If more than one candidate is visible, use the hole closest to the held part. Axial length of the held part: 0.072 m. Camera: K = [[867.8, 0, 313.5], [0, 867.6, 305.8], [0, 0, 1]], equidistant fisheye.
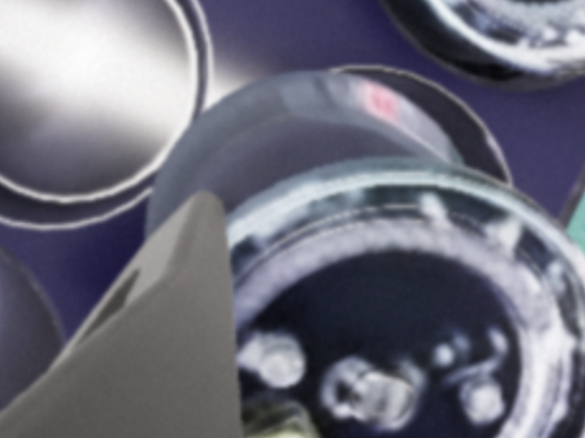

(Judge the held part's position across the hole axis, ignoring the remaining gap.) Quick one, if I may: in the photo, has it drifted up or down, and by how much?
Up, 1.6 mm

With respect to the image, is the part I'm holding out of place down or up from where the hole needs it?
up

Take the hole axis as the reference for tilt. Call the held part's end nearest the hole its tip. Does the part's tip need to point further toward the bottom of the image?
Yes

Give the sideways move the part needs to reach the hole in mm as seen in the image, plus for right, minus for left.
+16.5 mm
